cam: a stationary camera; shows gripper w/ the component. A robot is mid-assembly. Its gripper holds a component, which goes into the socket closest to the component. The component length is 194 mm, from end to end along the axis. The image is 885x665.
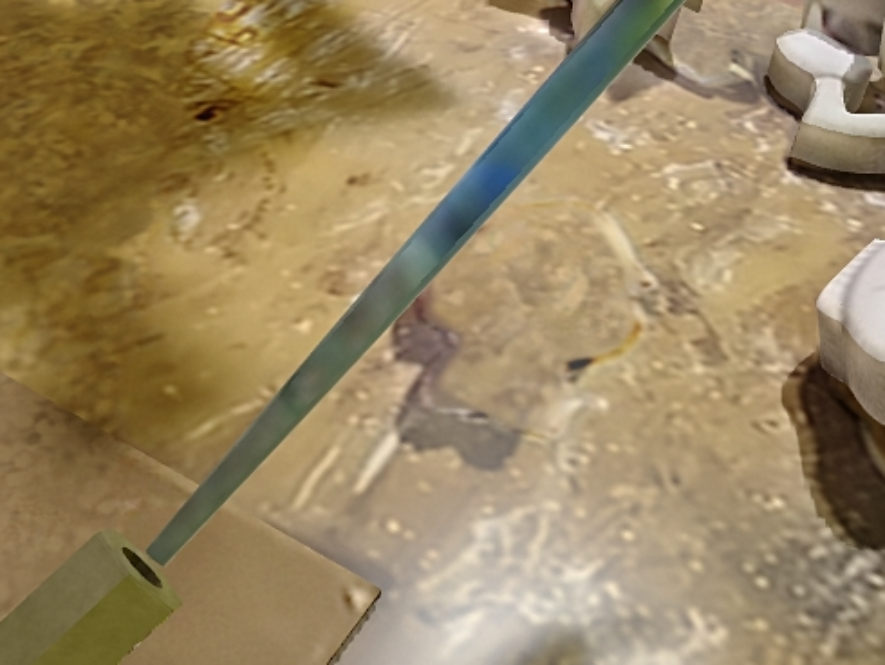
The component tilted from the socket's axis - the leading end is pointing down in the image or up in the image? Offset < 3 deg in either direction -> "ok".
Down
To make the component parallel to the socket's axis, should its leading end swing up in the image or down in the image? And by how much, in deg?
Up, 6 deg
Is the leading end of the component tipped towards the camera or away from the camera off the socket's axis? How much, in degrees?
Away, 1 deg
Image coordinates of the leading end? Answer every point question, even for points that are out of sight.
[155, 558]
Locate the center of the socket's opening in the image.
[142, 567]
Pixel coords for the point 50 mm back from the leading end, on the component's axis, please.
[393, 286]
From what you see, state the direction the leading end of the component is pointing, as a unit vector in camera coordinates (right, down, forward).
[-0.66, 0.75, 0.05]
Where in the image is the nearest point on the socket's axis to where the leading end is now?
[155, 555]
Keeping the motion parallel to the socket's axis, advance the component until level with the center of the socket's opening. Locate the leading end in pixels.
[142, 570]
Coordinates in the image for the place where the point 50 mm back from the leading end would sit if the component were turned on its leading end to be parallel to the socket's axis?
[418, 313]
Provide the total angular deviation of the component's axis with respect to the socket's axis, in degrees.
6 deg
